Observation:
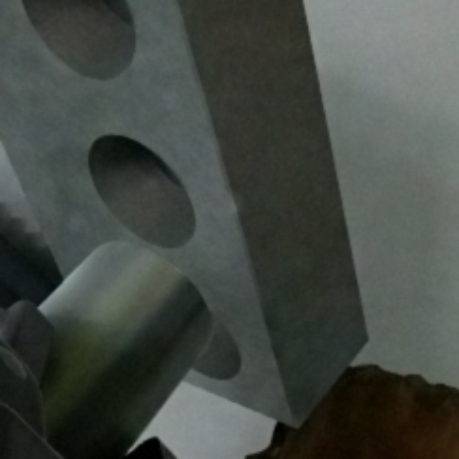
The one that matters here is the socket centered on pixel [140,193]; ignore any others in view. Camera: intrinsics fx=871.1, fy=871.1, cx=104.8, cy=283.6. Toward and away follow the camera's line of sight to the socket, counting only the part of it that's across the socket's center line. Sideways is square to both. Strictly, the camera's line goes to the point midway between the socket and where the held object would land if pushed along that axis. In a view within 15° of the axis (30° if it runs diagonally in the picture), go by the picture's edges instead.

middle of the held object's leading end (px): (151, 297)
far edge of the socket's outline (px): (117, 218)
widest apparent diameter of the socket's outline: 138 px
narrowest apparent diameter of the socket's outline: 73 px
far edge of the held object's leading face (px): (123, 320)
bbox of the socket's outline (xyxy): [88, 134, 195, 248]
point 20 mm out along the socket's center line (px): (77, 250)
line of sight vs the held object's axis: 58°
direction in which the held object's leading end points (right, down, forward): [0.58, -0.64, 0.50]
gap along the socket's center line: 24.8 mm
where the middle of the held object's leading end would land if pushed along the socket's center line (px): (231, 217)
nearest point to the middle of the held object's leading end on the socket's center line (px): (61, 264)

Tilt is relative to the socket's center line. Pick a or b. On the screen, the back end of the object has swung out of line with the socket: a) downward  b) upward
a

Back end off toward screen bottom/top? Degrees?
Toward screen bottom, 3°

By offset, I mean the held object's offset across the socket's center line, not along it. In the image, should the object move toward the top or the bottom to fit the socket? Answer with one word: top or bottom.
top

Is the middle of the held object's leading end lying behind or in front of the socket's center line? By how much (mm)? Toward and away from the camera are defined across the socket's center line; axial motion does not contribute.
in front, 18.1 mm

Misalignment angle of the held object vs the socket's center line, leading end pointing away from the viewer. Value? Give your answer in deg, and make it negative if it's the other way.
4
